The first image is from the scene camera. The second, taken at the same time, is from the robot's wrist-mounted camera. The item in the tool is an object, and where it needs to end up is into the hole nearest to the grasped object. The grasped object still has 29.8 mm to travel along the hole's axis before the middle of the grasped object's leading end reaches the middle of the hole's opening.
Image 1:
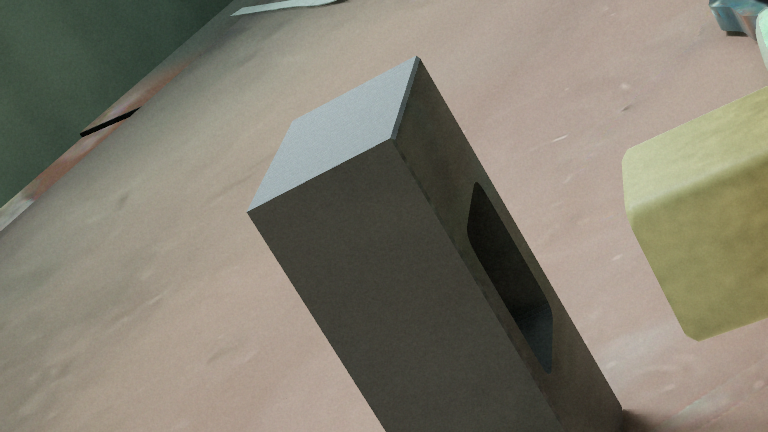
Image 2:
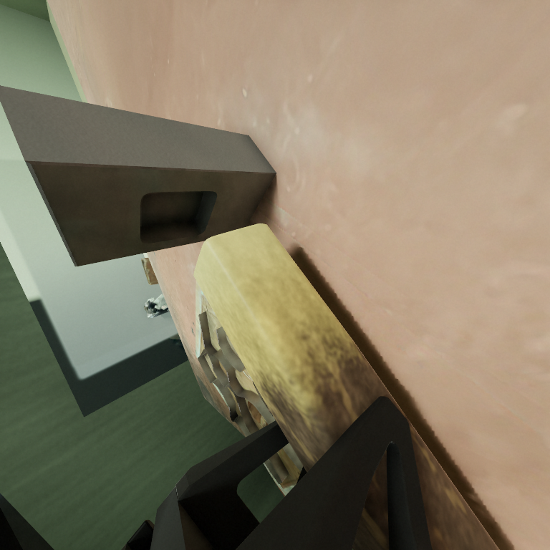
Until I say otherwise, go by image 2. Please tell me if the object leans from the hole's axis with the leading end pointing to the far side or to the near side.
Near side
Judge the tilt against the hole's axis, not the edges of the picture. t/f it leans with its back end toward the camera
false
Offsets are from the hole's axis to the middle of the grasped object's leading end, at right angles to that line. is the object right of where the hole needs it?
yes
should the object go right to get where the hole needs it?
no
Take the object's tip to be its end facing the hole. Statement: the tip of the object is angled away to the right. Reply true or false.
false
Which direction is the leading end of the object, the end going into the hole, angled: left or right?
left
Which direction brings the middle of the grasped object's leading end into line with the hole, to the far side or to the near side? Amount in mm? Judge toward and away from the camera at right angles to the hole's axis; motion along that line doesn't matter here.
Far side, 1.2 mm
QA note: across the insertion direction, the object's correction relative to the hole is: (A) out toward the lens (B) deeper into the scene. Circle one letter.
B
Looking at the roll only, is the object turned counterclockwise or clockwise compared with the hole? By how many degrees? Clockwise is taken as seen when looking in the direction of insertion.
Counterclockwise, 4°
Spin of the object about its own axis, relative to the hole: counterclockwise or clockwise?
Counterclockwise
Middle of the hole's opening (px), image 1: (512, 275)
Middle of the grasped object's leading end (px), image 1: (652, 247)
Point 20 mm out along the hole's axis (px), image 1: (590, 237)
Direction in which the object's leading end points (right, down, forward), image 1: [-0.88, 0.38, 0.29]
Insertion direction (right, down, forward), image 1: [-0.86, 0.43, 0.27]
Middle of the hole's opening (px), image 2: (179, 218)
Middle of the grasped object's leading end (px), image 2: (227, 247)
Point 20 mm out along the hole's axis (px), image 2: (195, 246)
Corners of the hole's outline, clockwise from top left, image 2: (139, 192), (219, 190), (204, 234), (140, 245)
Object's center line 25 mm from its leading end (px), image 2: (252, 285)
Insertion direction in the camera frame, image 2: [-0.53, -0.82, 0.19]
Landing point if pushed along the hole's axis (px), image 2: (202, 205)
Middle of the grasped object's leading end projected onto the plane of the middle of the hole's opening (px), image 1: (536, 301)
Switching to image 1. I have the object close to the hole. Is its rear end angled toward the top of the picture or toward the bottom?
Bottom
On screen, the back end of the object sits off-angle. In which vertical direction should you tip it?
Up
